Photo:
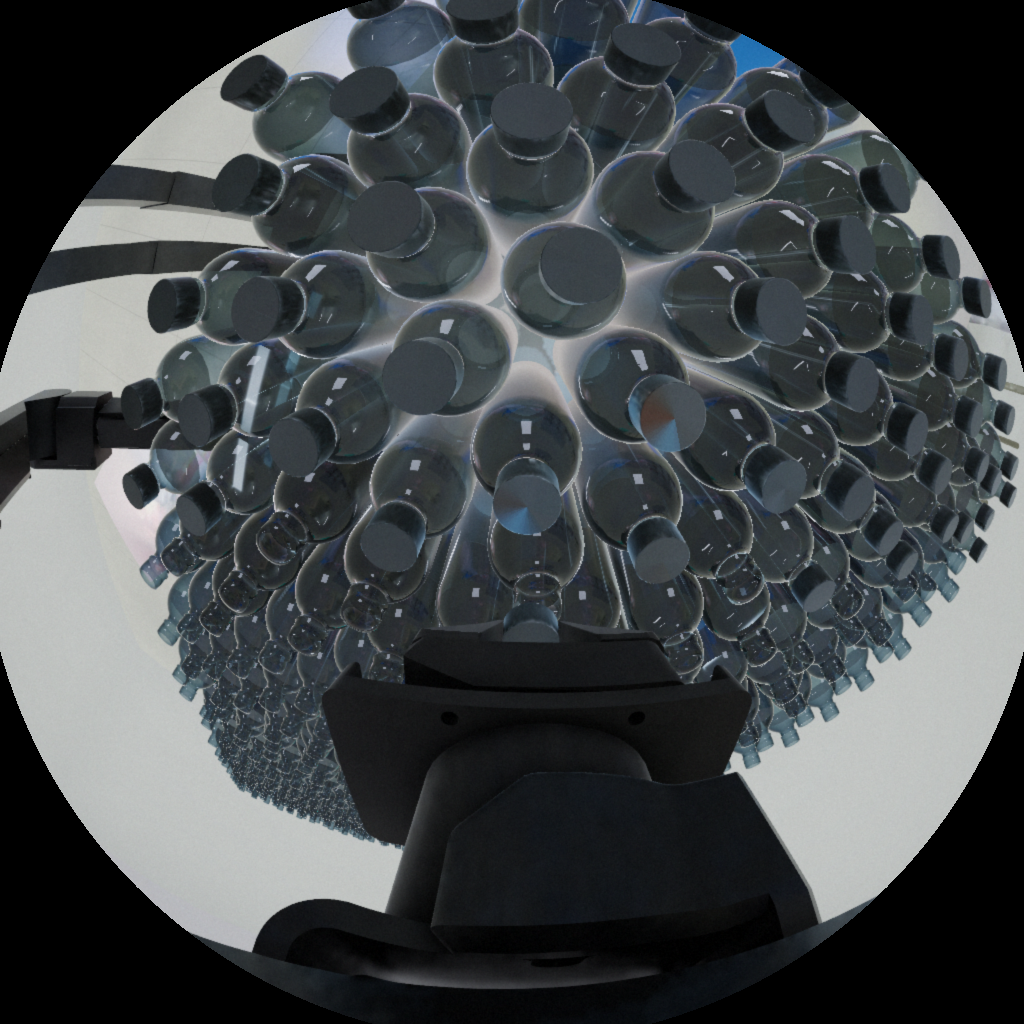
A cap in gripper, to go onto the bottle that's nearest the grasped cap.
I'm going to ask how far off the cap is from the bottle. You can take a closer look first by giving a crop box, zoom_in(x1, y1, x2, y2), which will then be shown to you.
zoom_in(470, 580, 580, 690)
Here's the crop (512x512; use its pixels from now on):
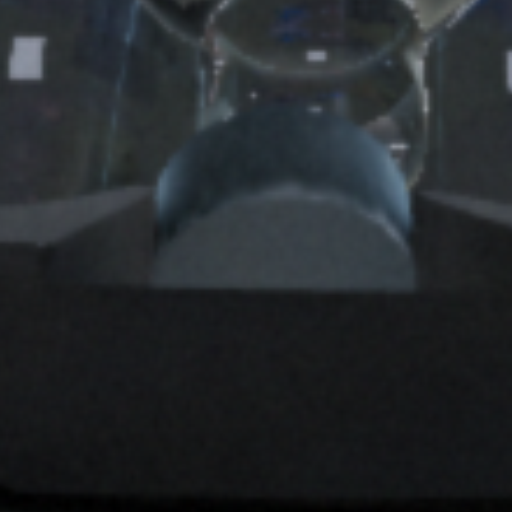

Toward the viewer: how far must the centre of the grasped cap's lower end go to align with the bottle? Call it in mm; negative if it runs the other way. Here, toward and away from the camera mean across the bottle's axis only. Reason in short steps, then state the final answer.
Leading end at (281, 213), bottle at (316, 156)
Gap along the axis ≈ 4.9 mm
Pushed straight on, it lands at (280, 180)
Its miss has a component of 24.2 px away from the viewer
Scale that way ≈ 6.07 px/mm
Offset = 24.2 / 6.07 = 4.0 mm
Answer: 4.0

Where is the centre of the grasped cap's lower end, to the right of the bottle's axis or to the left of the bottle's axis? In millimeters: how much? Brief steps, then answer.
Leading end at (281, 213), bottle at (316, 156)
Gap along the axis ≈ 4.9 mm
Pushed straight on, it lands at (280, 180)
Its miss has a component of 35.5 px to the left
Scale that way ≈ 9.0 px/mm
Offset = 35.5 / 9.0 = 3.9 mm
Answer: 3.9 mm left

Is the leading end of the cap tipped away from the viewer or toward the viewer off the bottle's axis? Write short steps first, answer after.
Leading end at (281, 213)
10 mm back along its center line: (282, 266)
If it were straight, that would be at (281, 282)
The difference has a component of 13.9 px toward the viewer
At about 5.93 px/mm, that's 13.9 / 5.93 = 2.3 mm
Its rear end leans asin(2.3 / 10) = 13° that way, so its leading end points away from the viewer
Answer: Away

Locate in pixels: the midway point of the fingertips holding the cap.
(282, 249)

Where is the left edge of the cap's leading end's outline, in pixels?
(153, 215)

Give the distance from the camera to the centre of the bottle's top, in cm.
19.0 cm

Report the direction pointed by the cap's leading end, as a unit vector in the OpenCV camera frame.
[0.03, -0.29, 0.96]
